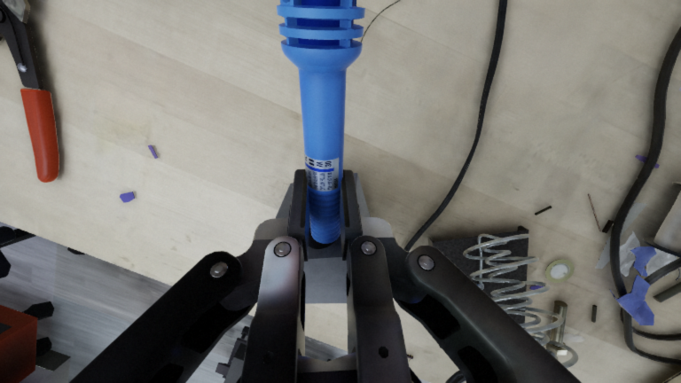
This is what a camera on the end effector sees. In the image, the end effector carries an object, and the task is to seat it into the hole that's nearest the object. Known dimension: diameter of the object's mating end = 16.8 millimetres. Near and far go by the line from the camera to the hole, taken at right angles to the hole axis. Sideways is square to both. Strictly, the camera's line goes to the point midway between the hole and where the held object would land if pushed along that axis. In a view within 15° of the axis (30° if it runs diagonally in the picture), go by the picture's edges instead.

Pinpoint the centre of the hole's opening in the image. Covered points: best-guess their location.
(322, 233)
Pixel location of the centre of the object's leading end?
(325, 232)
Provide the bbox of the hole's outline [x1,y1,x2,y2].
[305, 219, 340, 249]
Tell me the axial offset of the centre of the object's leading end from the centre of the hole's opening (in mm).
3.1
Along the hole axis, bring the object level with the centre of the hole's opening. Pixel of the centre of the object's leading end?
(327, 235)
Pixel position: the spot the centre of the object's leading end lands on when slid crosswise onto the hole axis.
(321, 230)
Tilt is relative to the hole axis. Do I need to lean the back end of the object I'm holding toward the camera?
No.
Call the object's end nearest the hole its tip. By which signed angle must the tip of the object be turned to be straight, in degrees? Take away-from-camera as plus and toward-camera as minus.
-7°
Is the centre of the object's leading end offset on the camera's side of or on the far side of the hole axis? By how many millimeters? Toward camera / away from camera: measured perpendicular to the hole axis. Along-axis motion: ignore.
3.2 mm to the camera's side
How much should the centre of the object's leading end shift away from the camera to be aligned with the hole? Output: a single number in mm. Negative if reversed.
+3.2
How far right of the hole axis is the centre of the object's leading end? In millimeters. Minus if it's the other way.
+1.9
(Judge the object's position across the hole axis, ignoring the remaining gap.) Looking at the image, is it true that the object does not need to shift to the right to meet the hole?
Yes
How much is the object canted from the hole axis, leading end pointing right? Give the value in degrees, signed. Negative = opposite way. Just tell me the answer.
-16
